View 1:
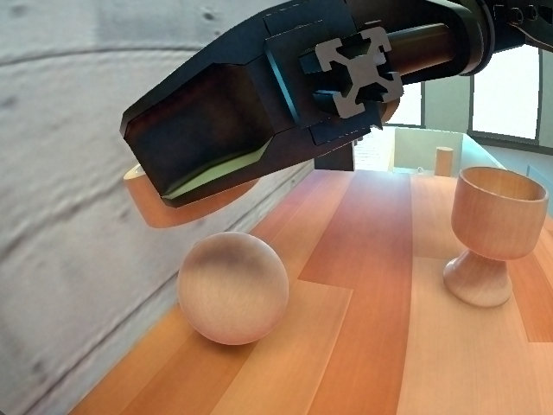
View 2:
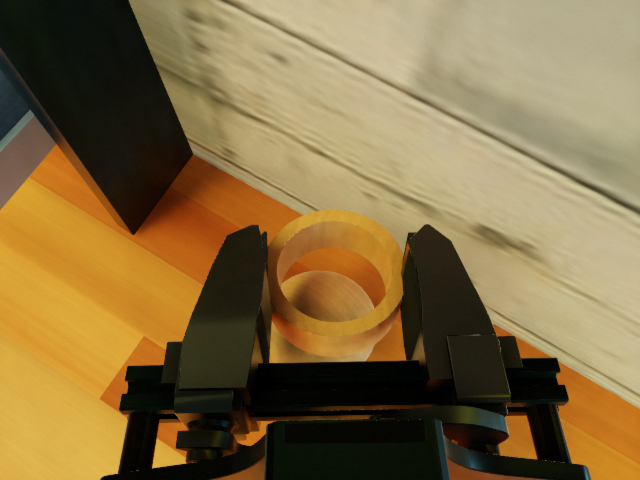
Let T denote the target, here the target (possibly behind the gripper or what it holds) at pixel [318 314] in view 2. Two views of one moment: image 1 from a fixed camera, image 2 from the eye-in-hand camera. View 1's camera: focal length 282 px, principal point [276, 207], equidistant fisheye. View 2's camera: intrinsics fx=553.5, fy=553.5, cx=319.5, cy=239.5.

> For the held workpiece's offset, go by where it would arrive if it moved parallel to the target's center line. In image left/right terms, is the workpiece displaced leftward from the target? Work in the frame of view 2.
No

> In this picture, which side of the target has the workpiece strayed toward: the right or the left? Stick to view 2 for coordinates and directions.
It has strayed toward the right.

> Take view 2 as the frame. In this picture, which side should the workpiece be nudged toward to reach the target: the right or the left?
It should be nudged toward the left.

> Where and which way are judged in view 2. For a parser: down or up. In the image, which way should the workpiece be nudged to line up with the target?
down

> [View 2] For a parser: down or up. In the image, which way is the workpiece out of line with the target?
up

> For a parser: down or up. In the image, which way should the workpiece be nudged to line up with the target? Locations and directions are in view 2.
down

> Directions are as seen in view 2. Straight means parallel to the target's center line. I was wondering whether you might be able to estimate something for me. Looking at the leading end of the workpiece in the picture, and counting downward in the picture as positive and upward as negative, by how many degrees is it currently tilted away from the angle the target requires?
+13°
